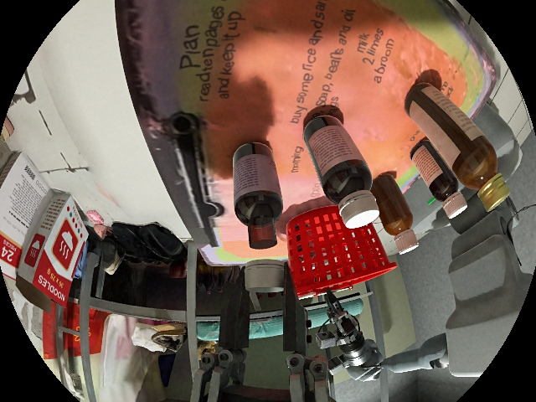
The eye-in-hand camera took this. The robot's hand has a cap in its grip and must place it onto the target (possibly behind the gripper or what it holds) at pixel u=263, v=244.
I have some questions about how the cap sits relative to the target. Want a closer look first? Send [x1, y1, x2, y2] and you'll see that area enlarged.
[210, 210, 310, 310]
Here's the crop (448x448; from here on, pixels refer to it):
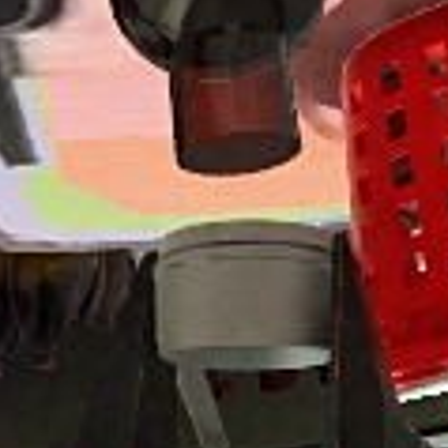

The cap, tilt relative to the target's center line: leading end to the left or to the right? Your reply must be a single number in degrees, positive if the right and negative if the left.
7

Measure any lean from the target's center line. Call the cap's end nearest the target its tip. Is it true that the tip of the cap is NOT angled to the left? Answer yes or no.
yes

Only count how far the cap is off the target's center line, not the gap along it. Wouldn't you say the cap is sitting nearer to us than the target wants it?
Yes

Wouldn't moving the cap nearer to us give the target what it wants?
No

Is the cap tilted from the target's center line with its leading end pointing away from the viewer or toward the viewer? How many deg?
Away, 2 degrees
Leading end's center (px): (250, 243)
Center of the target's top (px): (239, 155)
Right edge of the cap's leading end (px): (340, 241)
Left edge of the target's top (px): (175, 162)
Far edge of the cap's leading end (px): (252, 265)
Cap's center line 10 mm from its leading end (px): (250, 304)
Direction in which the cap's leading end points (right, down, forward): [-0.01, -0.82, 0.57]
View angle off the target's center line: 70 degrees

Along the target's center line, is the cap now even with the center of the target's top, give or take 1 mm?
No
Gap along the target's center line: 16.7 mm
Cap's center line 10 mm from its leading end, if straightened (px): (258, 304)
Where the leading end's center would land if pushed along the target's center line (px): (238, 147)
